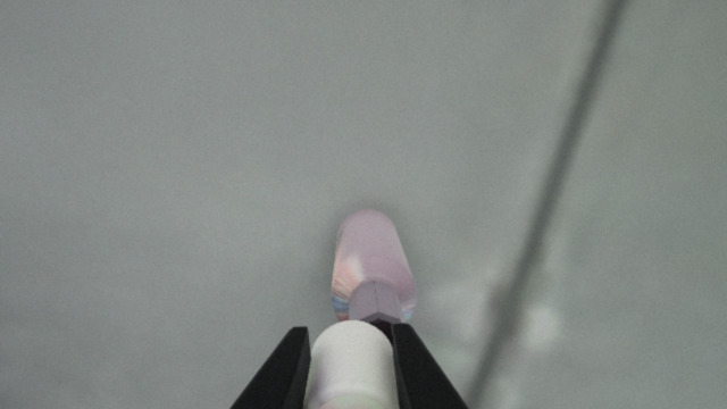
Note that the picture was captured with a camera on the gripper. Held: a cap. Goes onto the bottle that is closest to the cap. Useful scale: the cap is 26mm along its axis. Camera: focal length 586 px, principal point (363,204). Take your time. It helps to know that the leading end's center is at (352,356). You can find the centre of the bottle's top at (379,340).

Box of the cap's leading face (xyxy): [311, 317, 393, 393]
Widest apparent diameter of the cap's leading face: 82 px
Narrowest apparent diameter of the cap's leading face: 75 px
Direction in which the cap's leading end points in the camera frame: [-0.01, -0.22, 0.98]
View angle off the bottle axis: 23°
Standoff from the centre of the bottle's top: 4.1 mm
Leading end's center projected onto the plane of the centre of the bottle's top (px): (352,348)
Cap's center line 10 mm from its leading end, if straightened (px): (352,378)
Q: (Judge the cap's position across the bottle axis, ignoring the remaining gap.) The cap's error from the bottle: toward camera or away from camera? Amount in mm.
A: Away from camera, 1.2 mm.
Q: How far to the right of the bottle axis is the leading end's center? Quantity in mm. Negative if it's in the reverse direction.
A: -5.7
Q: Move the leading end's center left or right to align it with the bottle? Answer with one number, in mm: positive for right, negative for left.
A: 5.7
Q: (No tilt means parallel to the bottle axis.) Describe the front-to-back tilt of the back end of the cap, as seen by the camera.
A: Leaning away from the camera
